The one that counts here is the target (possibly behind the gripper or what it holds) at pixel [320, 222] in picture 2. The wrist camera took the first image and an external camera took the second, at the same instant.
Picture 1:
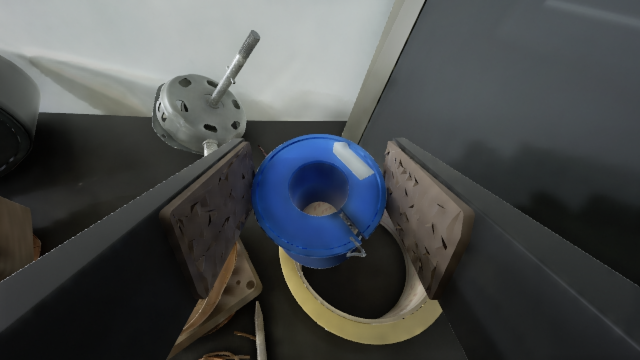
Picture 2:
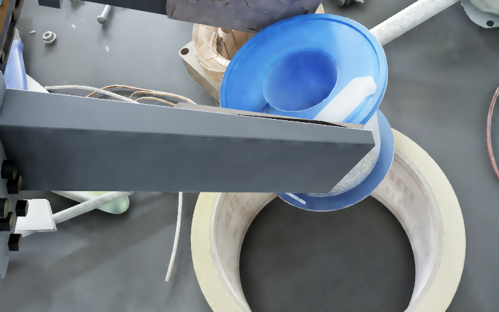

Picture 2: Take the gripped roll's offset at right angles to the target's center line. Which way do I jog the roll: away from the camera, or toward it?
toward
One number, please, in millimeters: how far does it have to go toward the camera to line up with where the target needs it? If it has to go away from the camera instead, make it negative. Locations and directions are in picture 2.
+25.5 mm
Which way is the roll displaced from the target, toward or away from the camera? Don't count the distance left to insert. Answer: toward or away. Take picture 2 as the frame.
away
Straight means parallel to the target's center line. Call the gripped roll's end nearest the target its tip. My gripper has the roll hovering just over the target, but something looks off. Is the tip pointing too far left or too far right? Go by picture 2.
Too far right.
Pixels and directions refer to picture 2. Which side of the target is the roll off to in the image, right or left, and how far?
Right, 4.2 mm
